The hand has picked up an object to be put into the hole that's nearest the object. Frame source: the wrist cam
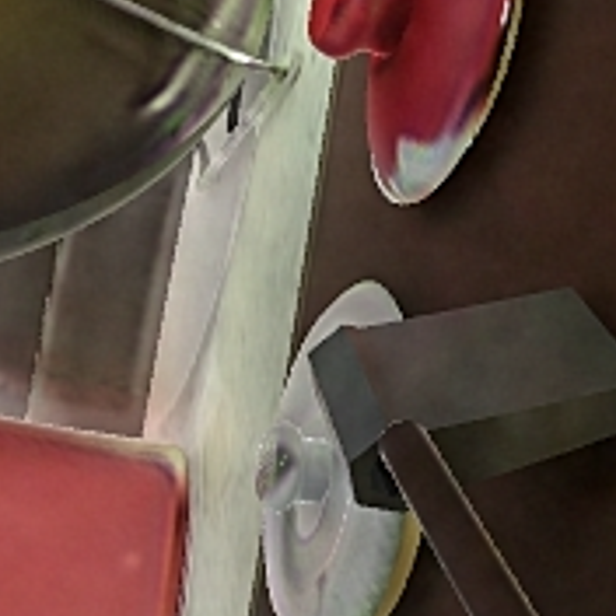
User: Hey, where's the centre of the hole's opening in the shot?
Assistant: x=397, y=473

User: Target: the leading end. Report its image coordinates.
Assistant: x=397, y=432

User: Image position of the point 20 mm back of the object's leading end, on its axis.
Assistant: x=448, y=523

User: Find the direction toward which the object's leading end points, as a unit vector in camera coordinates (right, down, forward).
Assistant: [-0.30, -0.31, 0.90]

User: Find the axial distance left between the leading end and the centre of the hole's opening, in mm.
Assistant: 1.6 mm

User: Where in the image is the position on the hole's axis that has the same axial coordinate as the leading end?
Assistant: x=400, y=480

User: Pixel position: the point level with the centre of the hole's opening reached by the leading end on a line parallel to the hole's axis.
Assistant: x=394, y=426

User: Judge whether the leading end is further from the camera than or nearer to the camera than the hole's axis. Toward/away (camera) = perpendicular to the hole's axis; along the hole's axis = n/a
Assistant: nearer

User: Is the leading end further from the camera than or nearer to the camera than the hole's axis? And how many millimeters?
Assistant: nearer, 7.4 mm

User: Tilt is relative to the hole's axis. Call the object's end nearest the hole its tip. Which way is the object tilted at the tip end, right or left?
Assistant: Left
